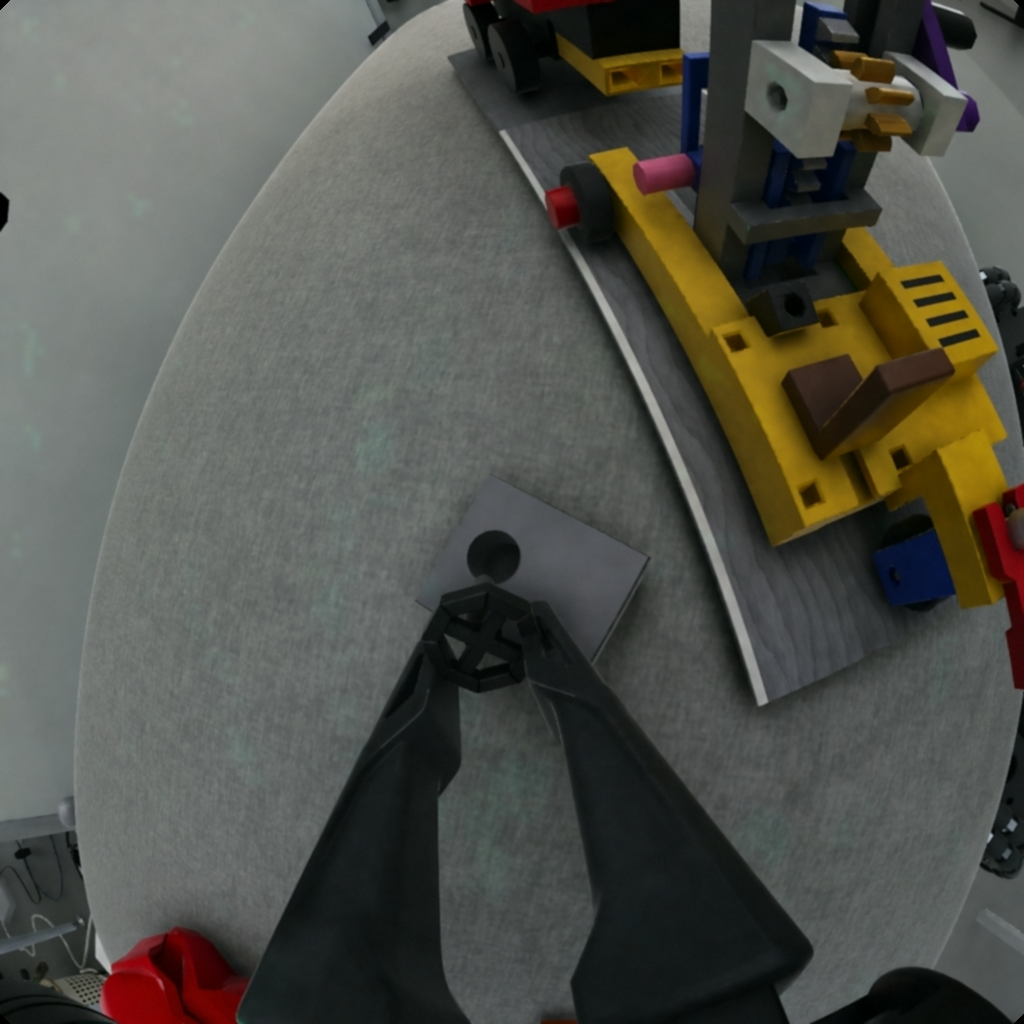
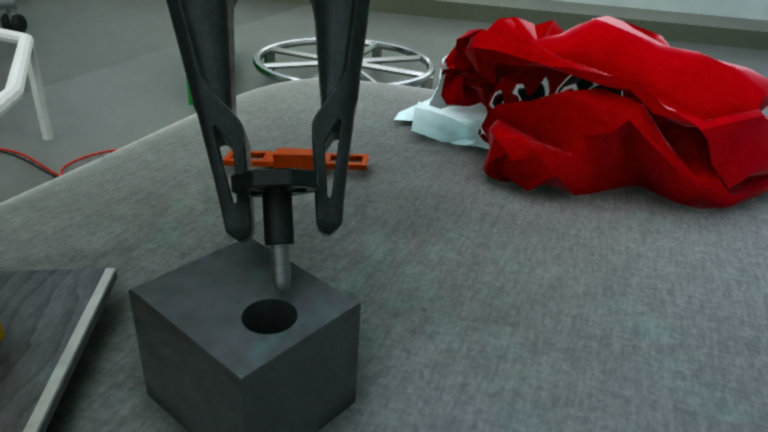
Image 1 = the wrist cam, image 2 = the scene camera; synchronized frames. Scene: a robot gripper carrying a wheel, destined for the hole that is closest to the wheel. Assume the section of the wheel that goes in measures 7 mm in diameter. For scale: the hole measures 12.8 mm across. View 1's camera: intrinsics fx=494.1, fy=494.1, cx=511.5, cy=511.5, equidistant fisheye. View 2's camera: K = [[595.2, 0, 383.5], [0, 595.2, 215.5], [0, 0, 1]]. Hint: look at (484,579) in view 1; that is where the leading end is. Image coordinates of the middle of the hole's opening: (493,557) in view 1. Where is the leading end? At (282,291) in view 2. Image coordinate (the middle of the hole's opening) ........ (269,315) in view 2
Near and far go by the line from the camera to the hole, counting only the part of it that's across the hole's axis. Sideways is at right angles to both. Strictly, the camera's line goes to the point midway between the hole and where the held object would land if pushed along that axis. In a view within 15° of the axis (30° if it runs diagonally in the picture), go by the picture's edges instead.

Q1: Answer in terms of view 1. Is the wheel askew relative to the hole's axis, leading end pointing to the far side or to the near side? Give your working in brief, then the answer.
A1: Leading end at (484,579)
20 mm back along its center line: (482,624)
If it were straight, that would be at (456,566)
The difference has a component of 46.4 px to the near side
At about 5.13 px/mm, that's 46.4 / 5.13 = 9.0 mm
Its rear end leans asin(9.0 / 20) = 27° that way, so its leading end points to the far side
Final answer: Far side
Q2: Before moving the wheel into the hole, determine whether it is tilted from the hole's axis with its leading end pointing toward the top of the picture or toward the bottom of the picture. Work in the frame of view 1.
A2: Up
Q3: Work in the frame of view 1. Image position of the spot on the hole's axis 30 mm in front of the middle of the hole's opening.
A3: (451,528)
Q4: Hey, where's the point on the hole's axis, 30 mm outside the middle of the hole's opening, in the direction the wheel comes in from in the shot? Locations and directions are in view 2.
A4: (265,202)
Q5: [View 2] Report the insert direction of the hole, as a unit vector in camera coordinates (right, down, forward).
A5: [-0.06, 0.87, 0.49]
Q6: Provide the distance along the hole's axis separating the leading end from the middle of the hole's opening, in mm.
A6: 3.3 mm
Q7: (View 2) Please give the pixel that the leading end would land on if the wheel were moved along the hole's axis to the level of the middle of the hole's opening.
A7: (282,302)
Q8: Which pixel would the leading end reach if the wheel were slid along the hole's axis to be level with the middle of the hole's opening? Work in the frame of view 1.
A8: (488,581)
